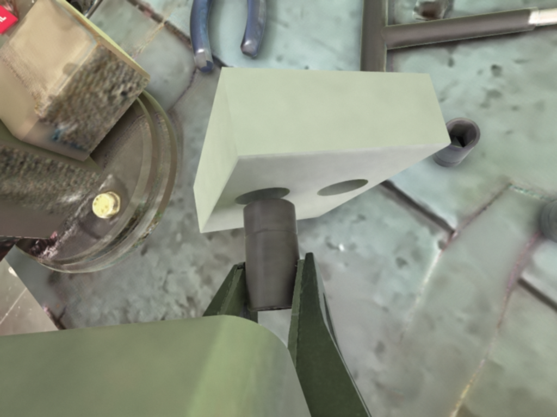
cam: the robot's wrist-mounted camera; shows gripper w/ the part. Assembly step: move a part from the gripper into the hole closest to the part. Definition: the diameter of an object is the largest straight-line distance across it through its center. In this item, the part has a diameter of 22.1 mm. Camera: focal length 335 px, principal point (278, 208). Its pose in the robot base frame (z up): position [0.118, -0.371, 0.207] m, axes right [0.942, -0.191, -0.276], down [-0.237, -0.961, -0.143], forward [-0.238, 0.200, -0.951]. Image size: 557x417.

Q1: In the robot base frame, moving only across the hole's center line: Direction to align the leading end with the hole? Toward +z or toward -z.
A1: +z
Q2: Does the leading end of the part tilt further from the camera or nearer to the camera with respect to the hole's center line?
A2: Further
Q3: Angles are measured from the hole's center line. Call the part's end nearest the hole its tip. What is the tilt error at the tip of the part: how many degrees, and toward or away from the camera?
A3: 8° away from the camera
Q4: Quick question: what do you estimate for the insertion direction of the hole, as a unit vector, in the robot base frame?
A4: [0.00, 1.00, 0.00]
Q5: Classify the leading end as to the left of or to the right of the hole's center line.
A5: Right
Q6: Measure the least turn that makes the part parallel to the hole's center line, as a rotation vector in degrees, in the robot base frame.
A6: [9, 0, 4]
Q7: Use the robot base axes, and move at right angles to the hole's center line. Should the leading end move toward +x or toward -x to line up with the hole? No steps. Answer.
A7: -x
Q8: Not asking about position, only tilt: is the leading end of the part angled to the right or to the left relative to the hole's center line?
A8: Right
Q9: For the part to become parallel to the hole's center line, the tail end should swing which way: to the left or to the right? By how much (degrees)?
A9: Right, 7 degrees
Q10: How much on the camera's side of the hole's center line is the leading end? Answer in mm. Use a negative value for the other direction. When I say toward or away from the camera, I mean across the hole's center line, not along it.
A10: -2.4
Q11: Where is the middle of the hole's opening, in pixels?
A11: (262, 196)
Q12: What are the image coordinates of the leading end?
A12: (268, 206)
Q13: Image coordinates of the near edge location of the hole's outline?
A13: (260, 189)
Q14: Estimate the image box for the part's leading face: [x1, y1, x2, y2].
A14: [242, 197, 294, 214]
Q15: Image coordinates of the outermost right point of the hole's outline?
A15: (290, 191)
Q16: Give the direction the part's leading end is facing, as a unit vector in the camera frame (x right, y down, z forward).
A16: [-0.08, -0.94, 0.33]
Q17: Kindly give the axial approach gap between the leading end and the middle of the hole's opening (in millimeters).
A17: 4.3 mm
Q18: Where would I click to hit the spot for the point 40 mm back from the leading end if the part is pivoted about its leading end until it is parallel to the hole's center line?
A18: (287, 301)
